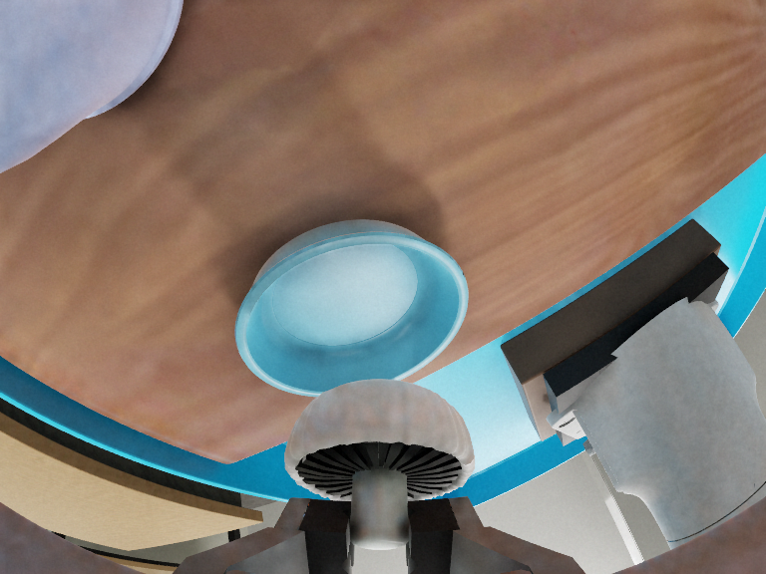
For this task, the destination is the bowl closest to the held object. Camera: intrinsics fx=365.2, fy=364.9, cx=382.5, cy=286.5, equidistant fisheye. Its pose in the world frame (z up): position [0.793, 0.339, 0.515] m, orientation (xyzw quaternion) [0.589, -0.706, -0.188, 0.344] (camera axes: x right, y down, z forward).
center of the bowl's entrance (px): (357, 334)
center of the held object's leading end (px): (380, 414)
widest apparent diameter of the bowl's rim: 218 px
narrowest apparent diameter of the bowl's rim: 140 px
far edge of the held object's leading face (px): (387, 444)
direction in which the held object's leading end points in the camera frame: [0.00, -0.62, 0.78]
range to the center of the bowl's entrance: 11.1 cm
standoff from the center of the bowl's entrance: 26.2 mm
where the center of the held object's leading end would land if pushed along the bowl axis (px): (357, 340)
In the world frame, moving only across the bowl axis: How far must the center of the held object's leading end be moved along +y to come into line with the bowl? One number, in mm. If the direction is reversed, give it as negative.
-0.3
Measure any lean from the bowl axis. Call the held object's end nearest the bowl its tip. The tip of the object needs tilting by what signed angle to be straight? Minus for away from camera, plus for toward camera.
+8°
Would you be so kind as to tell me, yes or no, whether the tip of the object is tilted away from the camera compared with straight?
Yes
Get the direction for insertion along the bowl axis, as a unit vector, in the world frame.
[0.00, 0.00, -1.00]
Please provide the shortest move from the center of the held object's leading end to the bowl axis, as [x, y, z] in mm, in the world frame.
[2.6, -0.3, 0.0]
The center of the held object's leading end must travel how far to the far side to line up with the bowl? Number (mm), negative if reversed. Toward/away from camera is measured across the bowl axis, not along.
-2.6
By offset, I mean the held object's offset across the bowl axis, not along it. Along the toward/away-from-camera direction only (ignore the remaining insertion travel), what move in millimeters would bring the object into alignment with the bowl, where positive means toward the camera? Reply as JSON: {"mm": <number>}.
{"mm": 2.6}
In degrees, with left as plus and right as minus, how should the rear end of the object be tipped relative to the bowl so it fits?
-15°
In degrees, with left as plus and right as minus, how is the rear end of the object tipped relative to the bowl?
+15°
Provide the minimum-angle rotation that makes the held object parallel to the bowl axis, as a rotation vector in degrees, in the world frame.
[15, -7, 0]
